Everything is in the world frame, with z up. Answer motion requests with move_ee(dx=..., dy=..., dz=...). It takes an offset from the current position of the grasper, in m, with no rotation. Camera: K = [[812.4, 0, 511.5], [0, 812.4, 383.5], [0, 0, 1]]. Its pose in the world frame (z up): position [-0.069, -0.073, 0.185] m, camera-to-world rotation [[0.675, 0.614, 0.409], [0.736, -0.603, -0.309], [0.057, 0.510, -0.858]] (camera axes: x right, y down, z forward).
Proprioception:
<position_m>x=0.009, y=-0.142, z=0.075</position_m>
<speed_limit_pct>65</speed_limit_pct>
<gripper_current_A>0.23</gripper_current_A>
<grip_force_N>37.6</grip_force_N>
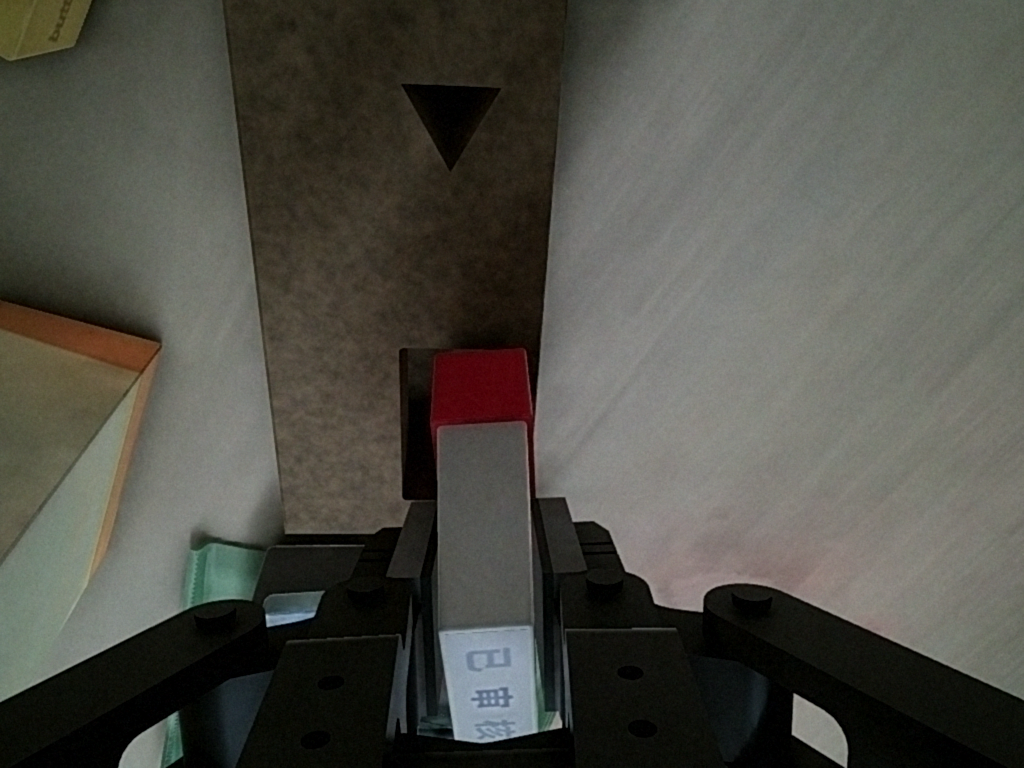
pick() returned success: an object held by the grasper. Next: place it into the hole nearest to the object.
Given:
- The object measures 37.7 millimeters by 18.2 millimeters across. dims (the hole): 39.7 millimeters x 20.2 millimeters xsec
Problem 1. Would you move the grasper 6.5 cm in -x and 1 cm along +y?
move_ee(dx=-0.065, dy=0.010, dz=0.000)

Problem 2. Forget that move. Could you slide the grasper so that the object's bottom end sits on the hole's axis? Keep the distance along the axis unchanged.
move_ee(dx=-0.003, dy=-0.009, dz=0.000)
